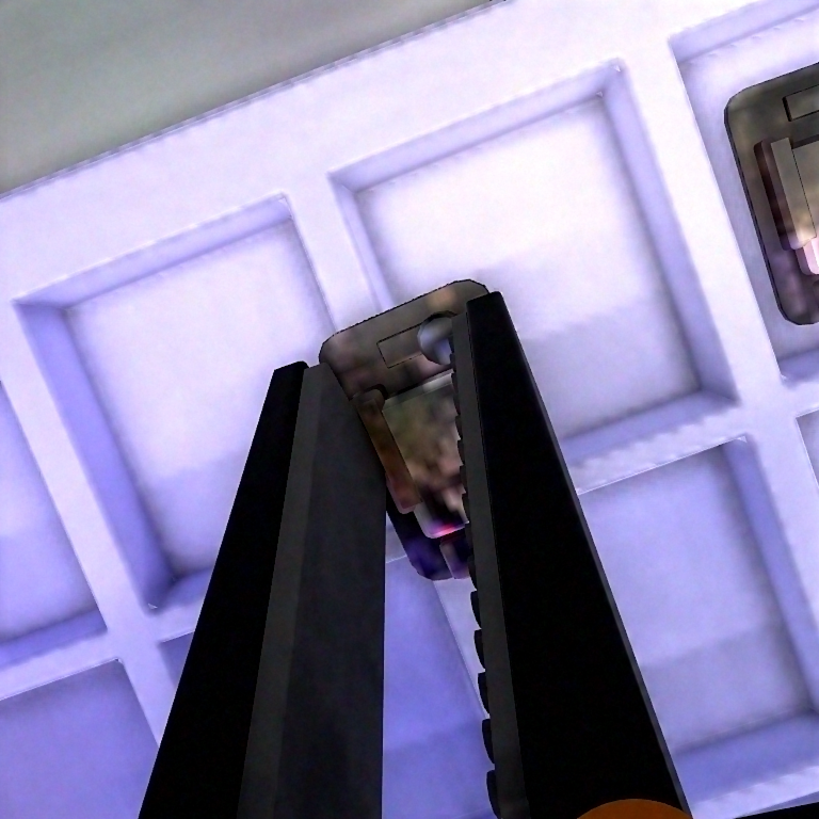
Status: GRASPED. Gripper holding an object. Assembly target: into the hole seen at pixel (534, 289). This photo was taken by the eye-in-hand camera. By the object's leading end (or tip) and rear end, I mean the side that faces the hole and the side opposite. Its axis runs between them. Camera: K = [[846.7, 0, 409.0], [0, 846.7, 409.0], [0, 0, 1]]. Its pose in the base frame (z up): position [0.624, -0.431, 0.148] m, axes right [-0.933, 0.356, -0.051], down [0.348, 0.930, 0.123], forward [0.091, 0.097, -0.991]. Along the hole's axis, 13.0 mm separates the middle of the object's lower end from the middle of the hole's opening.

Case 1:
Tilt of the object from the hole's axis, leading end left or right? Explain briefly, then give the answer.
Leading end at (451, 434)
10 mm back along its center line: (445, 455)
If it were straight, that would be at (450, 446)
The difference has a component of 5.2 px left
At about 7.64 px/mm, that's 5.2 / 7.64 = 0.7 mm
Its rear end leans asin(0.7 / 10) = 4° that way, so its leading end points right
Answer: Right
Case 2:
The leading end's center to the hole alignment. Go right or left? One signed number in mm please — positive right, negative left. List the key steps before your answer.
Leading end at (451, 434), hole at (534, 289)
Gap along the axis ≈ 13.0 mm
Pushed straight in, it lands at (451, 422)
Its miss has a component of 81.7 px left
Scale that way ≈ 6.44 px/mm
Offset = 81.7 / 6.44 = 12.7 mm
Answer: 12.7
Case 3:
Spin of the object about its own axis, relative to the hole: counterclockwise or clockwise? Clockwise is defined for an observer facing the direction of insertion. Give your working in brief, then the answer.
Across its leading end, its midline runs from (368, 467) to (537, 400)
Matched to the hole, that would run from (366, 463) to (539, 404)
So it's rolled about 3° counterclockwise
Answer: Counterclockwise
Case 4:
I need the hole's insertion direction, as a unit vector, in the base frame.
[0.00, 0.00, -1.00]
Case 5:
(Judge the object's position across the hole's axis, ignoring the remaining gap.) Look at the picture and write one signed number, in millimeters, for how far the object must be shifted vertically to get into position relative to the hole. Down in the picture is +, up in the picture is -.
-20.7 mm
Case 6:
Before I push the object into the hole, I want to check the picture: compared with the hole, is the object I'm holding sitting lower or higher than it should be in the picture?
lower
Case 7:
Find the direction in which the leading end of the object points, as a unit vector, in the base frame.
[-0.11, -0.09, -0.99]
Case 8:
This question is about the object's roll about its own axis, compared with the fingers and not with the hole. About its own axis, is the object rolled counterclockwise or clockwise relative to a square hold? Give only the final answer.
Counterclockwise
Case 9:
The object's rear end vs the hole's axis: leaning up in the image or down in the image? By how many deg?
Down, 7°
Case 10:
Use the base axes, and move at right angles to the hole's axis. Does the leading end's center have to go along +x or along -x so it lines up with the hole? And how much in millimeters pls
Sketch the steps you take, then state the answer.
Move right ≈ 12.7 mm, along [-0.93, 0.36, 0.00]
Move down in the image ≈ -20.7 mm, along [0.36, 0.93, 0.00]
x: 12.7 × -0.93 + -20.7 × 0.36 = -19.3 mm
Answer: -x, 19.3 mm
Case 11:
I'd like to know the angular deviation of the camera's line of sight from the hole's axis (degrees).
5°
